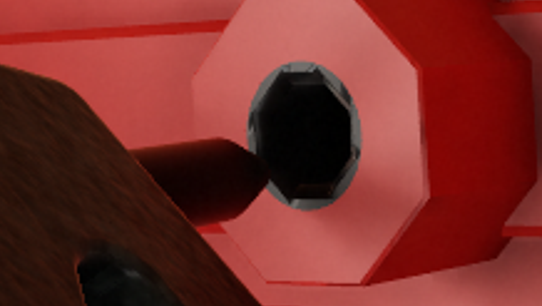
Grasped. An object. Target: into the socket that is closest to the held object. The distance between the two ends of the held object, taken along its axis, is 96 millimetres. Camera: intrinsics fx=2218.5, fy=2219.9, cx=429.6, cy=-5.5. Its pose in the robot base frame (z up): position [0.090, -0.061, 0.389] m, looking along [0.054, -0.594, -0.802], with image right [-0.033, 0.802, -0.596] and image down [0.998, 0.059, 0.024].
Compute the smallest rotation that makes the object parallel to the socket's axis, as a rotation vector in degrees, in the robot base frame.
[14, 2, 0]
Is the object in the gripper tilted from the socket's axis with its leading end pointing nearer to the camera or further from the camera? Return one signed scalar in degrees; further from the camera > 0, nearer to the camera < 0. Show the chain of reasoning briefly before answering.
If it were straight, the object would be seen about 41° from end-on
It's seen about 27° from end-on
Its tail end leans 41 - 27 = 14° nearer to the camera, so its leading end points further from the camera
Final answer: 14
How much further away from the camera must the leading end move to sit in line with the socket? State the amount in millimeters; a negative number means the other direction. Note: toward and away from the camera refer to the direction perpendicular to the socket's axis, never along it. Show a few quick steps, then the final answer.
Leading end at (256, 173), socket at (303, 135)
Gap along the axis ≈ 1.9 mm
Pushed straight in, it lands at (273, 171)
Its miss has a component of 33.3 px further from the camera
Scale that way ≈ 10.34 px/mm
Offset = 33.3 / 10.34 = 3.2 mm
Final answer: -3.2
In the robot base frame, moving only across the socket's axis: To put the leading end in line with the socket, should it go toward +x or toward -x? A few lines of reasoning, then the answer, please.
Move toward the bottom of the picture ≈ -2.3 mm, along [0.98, 0.20, 0.00]
Move further from the camera ≈ -3.2 mm, along [0.20, -0.98, 0.00]
x: -2.3 × 0.98 + -3.2 × 0.2 = -2.9 mm
Final answer: -x
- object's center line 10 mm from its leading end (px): (191, 184)
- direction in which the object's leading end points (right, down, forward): [0.38, 0.00, 0.92]
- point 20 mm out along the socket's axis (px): (108, 158)
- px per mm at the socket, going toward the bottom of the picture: 13.7
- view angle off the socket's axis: 40 degrees
